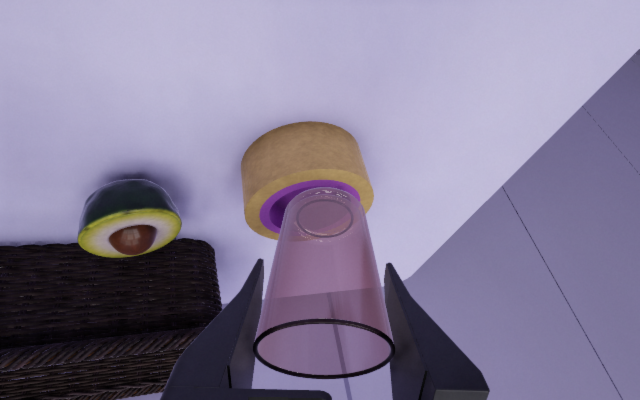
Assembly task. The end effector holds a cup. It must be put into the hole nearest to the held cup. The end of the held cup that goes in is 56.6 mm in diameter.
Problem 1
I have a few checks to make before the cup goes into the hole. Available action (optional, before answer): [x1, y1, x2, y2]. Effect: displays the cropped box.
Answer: [130, 100, 400, 370]
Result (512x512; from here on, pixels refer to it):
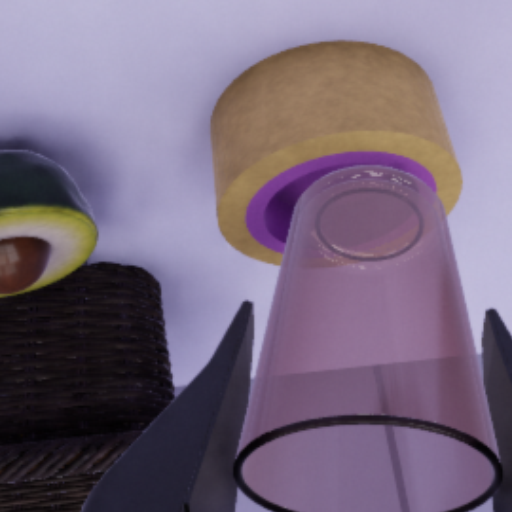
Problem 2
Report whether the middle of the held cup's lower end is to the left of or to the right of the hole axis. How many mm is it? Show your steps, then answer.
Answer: Leading end at (369, 214), hole at (342, 210)
Gap along the axis ≈ 7.3 mm
Pushed straight in, it lands at (365, 197)
Its miss has a component of 25.2 px to the right
Scale that way ≈ 2.74 px/mm
Offset = 25.2 / 2.74 = 9.2 mm
So: 9.2 mm right
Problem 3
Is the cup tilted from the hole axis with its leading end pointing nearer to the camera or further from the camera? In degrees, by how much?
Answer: 13° further
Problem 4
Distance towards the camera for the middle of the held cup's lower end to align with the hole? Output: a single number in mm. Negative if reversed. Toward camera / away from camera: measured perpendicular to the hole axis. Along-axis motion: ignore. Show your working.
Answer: Leading end at (369, 214), hole at (342, 210)
Gap along the axis ≈ 7.3 mm
Pushed straight in, it lands at (365, 197)
Its miss has a component of 8.1 px nearer to the camera
Scale that way ≈ 1.44 px/mm
Offset = 8.1 / 1.44 = 5.6 mm
So: -5.6
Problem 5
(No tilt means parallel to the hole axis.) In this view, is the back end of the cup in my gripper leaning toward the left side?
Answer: Yes
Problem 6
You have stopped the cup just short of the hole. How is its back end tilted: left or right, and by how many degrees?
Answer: Left, 10°
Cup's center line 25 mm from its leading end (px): (369, 269)
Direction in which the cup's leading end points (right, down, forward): [0.02, -0.71, 0.70]
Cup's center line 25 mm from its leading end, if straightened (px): (383, 276)
